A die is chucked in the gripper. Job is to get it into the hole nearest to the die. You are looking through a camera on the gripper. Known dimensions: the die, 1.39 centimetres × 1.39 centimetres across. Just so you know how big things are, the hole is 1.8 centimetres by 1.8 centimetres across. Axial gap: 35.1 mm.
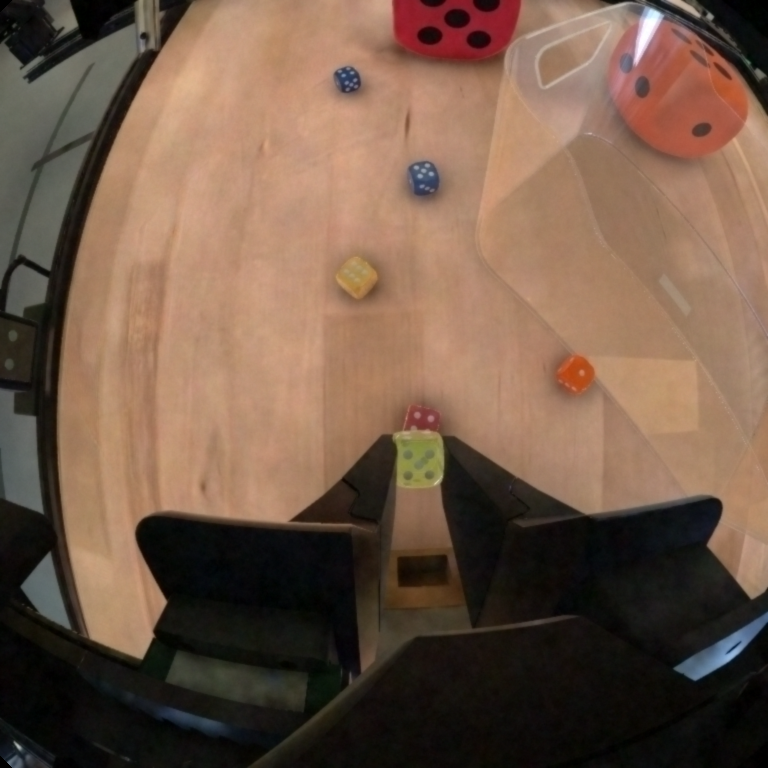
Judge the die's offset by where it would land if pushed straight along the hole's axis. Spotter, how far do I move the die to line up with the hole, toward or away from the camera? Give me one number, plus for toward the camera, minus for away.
-2.5 mm
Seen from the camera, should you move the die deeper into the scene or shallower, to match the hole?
Deeper
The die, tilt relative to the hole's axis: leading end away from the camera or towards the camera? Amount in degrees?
Towards, 3°
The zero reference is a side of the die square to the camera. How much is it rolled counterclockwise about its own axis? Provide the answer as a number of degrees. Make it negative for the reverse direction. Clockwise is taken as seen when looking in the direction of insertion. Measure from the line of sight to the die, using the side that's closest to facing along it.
5
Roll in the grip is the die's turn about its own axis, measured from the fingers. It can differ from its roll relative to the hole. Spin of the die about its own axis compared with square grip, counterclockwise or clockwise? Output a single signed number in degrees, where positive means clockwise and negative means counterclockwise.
1
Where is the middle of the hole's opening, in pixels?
(423, 570)
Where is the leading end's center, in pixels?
(416, 480)
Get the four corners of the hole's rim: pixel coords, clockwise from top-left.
(397, 556), (446, 554), (454, 584), (397, 587)
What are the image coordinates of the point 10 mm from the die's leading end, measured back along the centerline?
(416, 447)
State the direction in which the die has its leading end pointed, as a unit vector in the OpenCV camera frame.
[0.02, 1.00, 0.08]
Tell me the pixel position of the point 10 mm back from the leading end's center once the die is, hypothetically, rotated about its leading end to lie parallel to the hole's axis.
(416, 448)
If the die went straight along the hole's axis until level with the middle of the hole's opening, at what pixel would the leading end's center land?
(417, 574)
